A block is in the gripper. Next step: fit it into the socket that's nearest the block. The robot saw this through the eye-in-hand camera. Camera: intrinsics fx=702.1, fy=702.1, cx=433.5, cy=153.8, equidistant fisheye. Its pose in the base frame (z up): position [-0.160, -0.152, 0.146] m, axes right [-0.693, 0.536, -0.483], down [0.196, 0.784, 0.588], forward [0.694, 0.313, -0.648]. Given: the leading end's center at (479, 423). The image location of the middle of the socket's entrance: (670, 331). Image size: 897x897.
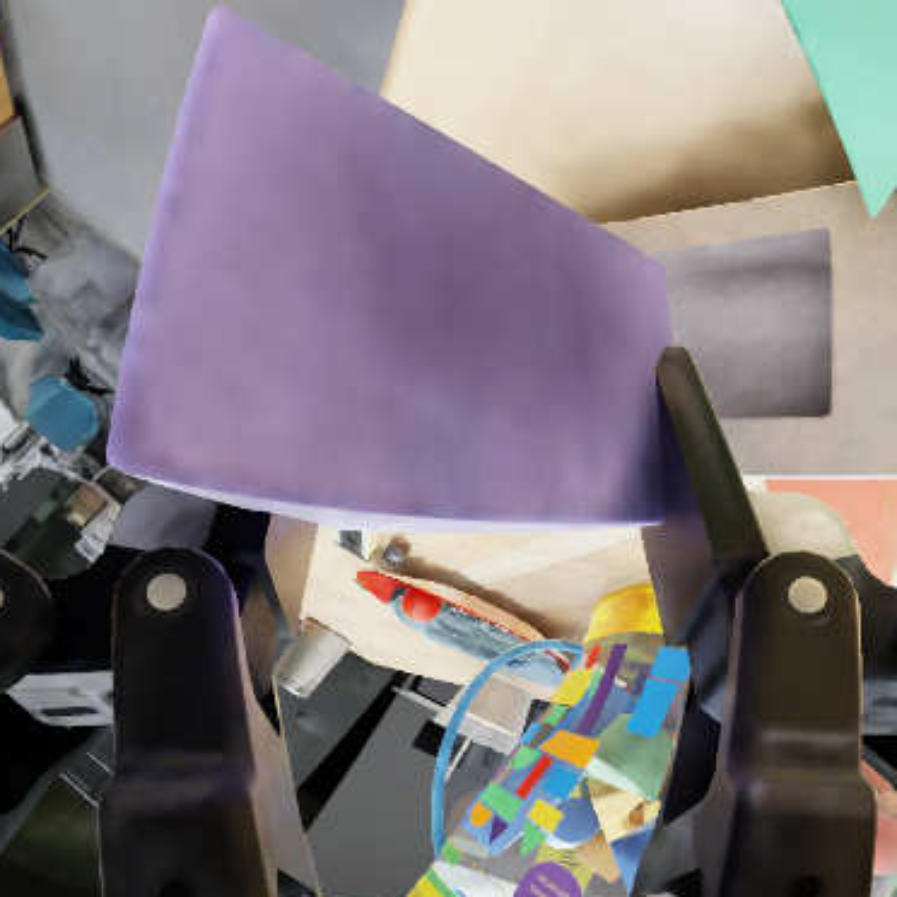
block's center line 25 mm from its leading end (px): (365, 398)
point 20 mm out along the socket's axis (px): (626, 312)
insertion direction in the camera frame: [0.71, 0.38, 0.60]
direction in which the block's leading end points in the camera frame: [0.71, 0.39, 0.59]
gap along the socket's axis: 51.0 mm
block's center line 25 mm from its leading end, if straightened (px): (365, 400)
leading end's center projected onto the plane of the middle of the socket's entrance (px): (630, 446)

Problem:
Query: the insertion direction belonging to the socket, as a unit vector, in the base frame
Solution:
[0.00, 0.87, -0.50]

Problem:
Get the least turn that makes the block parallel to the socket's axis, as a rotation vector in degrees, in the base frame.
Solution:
[-1, 0, 0]

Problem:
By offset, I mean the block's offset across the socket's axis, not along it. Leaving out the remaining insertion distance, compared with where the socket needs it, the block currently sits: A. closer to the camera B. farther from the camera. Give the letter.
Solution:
B

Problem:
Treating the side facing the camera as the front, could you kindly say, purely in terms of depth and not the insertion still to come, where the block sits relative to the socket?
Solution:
Behind it

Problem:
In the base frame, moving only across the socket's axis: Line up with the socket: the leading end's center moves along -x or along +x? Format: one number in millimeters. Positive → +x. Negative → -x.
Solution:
-7.8

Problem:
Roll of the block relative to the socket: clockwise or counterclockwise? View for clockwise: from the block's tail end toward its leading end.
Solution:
counterclockwise

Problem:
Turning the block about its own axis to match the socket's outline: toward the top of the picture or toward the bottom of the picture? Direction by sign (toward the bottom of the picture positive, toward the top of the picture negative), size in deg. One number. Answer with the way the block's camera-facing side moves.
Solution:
11

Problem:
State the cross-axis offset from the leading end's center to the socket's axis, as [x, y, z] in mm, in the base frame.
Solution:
[-7.8, -13.1, -22.7]

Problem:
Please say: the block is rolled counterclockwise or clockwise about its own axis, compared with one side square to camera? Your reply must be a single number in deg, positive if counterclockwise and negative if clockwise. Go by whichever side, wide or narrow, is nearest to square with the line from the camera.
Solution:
15
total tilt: 1 degree
